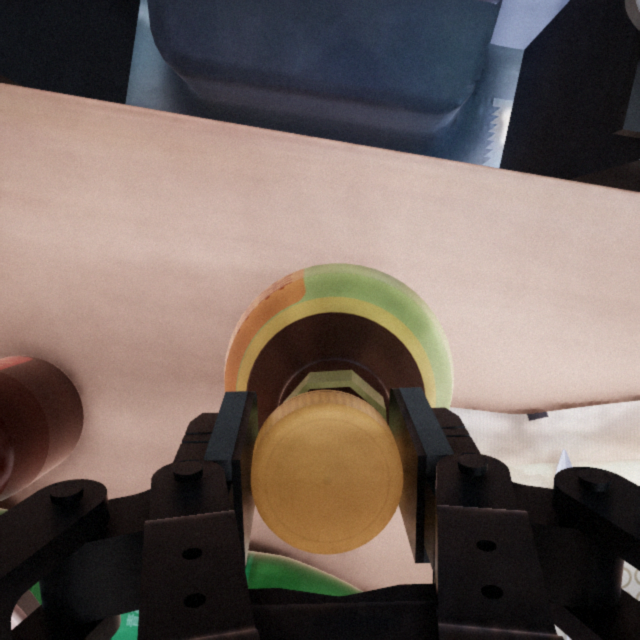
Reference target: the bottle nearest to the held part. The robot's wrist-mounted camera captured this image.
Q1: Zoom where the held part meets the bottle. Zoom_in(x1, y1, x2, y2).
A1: zoom_in(200, 340, 450, 590)
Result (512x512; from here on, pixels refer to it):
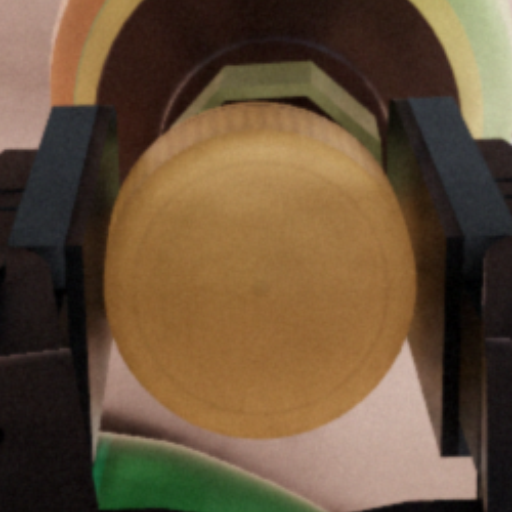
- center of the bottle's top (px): (273, 194)
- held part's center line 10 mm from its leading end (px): (259, 271)
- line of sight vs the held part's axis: 14°
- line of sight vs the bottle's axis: 16°
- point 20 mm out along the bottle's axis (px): (268, 252)
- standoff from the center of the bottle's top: 5.1 mm
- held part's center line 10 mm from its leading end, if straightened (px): (253, 278)
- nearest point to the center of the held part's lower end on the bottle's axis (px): (272, 207)
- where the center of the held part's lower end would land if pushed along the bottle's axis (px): (257, 232)

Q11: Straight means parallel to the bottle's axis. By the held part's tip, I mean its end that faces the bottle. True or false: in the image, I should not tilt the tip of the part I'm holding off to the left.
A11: True

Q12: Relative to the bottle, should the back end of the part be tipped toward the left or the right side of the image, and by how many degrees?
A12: Toward the left side, 3 degrees

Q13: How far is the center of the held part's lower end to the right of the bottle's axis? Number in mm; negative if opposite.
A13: -1.3

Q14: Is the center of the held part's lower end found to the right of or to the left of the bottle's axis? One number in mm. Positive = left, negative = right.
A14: 1.3

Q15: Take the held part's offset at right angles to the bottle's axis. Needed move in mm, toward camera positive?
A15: 4.5 mm

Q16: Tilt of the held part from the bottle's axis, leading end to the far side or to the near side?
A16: far side

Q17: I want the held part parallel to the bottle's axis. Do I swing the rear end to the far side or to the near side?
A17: far side
